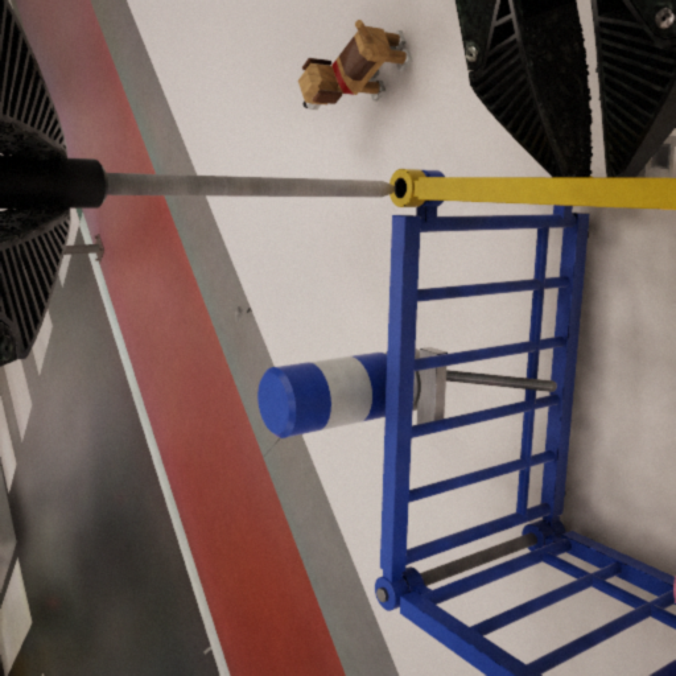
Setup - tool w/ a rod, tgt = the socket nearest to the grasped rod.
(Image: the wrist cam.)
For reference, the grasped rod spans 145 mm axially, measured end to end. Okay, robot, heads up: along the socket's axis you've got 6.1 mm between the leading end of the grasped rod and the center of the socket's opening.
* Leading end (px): (391, 189)
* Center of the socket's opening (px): (400, 188)
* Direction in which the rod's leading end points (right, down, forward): [0.76, -0.11, 0.64]
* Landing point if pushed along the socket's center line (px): (404, 189)
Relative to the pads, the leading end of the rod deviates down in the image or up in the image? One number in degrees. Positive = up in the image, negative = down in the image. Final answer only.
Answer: 0
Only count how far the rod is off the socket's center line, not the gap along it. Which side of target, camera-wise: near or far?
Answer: Near.
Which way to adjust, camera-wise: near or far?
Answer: Far.
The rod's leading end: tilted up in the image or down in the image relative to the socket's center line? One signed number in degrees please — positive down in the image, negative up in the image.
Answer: 0
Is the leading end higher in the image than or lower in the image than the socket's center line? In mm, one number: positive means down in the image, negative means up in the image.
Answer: 0
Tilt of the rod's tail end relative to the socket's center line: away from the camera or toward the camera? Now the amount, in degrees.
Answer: Toward, 6 deg
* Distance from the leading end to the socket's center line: 2 mm
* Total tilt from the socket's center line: 6 deg
